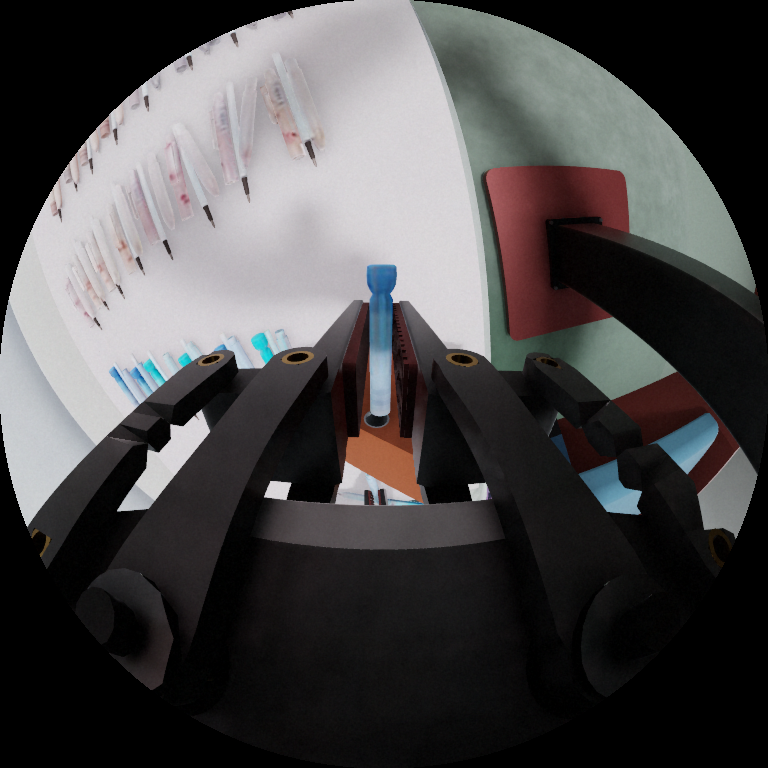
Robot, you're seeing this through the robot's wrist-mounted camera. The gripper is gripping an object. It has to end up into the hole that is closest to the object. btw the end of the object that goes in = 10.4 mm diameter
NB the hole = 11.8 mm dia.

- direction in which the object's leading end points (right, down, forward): [-0.01, 0.90, 0.44]
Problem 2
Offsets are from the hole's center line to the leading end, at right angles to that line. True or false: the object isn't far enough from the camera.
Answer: False
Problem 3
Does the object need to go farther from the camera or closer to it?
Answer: Closer to the camera, by 3.6 mm.
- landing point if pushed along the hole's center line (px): (380,413)
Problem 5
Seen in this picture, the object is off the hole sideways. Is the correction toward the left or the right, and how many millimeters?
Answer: Toward the left, 1.9 mm
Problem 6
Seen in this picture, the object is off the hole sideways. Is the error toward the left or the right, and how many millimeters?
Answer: Toward the right, 1.9 mm
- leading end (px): (380,410)
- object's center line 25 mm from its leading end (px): (380,367)
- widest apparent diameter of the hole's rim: 22 px
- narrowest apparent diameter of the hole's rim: 16 px
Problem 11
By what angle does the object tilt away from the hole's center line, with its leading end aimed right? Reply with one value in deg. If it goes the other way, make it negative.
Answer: 0
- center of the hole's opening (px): (376,418)
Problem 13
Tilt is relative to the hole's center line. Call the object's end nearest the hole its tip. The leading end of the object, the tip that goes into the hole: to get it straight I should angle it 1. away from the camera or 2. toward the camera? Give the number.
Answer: 1
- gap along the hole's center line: 2.2 mm
